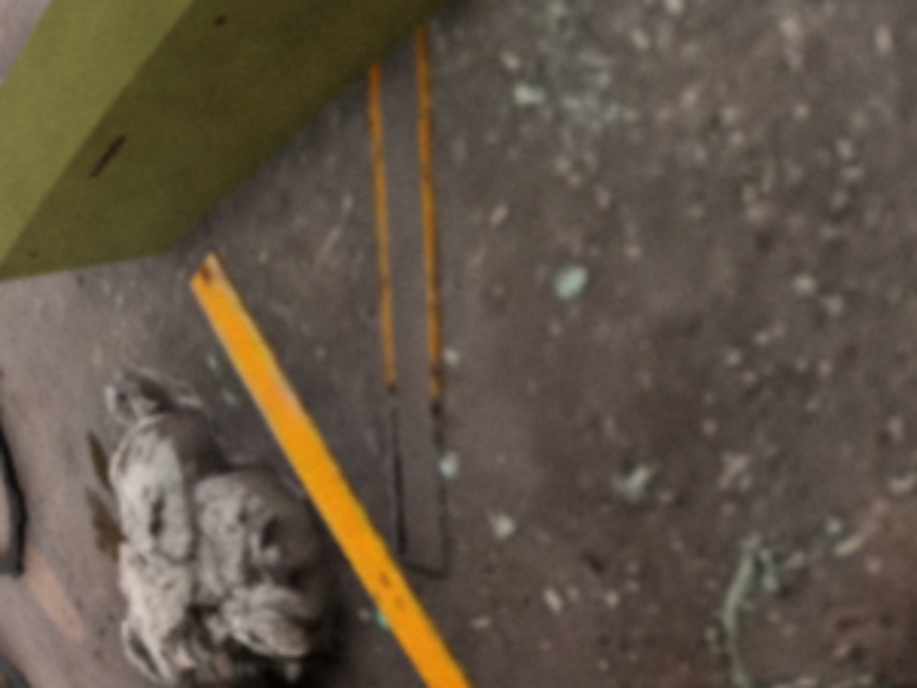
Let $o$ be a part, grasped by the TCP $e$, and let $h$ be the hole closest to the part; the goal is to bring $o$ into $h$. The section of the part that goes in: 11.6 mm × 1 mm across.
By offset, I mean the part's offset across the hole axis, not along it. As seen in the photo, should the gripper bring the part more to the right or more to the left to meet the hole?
It should bring it more to the left.
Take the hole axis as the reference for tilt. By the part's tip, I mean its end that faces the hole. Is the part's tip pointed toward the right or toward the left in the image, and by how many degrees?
Toward the left, 5°
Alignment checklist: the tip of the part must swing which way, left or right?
right
